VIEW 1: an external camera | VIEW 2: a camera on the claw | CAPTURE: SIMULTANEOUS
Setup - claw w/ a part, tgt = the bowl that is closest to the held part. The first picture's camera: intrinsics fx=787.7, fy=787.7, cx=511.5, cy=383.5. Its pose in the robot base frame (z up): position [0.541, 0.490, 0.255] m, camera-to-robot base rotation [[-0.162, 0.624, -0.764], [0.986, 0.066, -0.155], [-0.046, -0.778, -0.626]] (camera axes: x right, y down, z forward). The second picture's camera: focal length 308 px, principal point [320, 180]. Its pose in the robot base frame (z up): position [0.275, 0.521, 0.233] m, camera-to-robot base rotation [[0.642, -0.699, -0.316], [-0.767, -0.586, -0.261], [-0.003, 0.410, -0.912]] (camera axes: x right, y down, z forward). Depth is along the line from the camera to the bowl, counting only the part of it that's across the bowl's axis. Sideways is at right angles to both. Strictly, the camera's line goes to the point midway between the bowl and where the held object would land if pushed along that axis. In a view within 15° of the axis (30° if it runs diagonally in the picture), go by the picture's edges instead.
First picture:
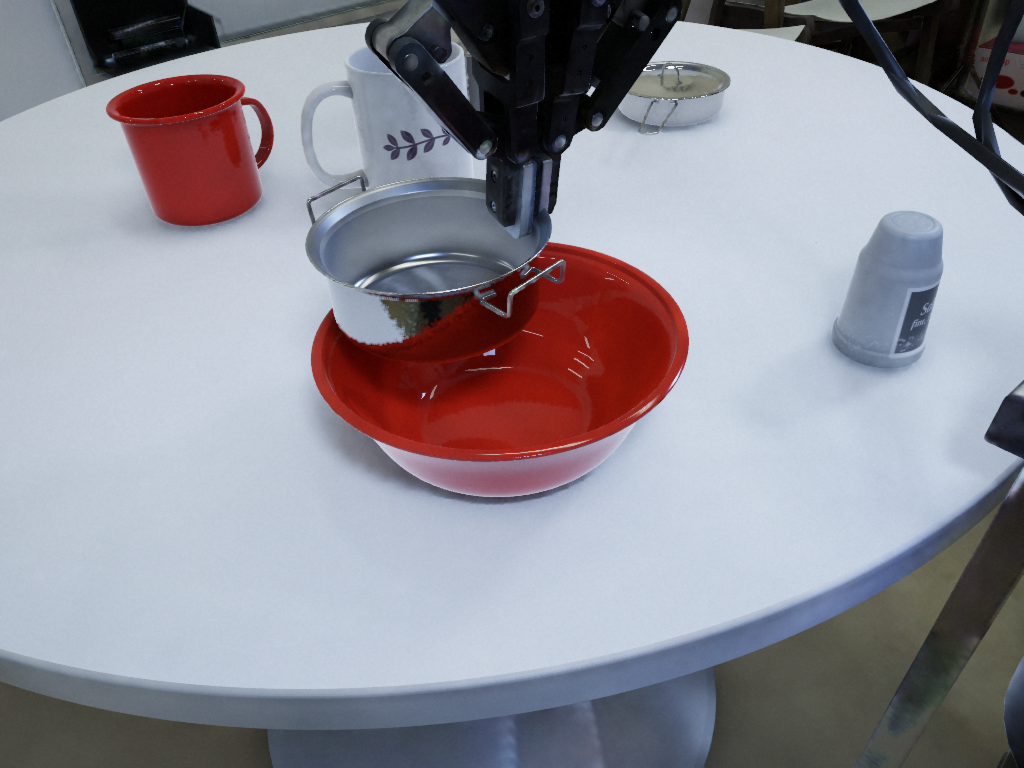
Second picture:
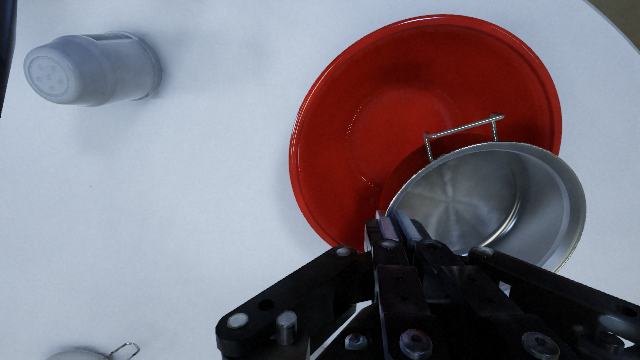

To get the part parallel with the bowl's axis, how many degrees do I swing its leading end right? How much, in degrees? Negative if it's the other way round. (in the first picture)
0.3
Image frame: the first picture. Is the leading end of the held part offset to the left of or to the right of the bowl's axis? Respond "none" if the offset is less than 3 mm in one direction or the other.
Left
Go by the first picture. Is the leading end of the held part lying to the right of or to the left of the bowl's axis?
Left
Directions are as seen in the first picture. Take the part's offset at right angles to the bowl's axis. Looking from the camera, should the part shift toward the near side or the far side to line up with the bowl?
Near side
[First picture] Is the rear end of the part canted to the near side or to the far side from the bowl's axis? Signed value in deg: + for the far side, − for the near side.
0.1
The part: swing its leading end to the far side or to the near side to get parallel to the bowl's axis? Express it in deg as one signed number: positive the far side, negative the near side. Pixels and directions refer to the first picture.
0.1
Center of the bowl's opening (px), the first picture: [498, 329]
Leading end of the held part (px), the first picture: [438, 308]
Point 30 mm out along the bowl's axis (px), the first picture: [494, 269]
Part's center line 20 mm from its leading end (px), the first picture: [434, 269]
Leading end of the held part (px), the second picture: [450, 201]
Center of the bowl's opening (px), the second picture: [422, 166]
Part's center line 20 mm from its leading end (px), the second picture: [463, 217]
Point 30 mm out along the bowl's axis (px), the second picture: [439, 187]
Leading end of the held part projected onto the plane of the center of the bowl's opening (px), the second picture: [446, 196]
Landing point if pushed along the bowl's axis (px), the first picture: [440, 320]
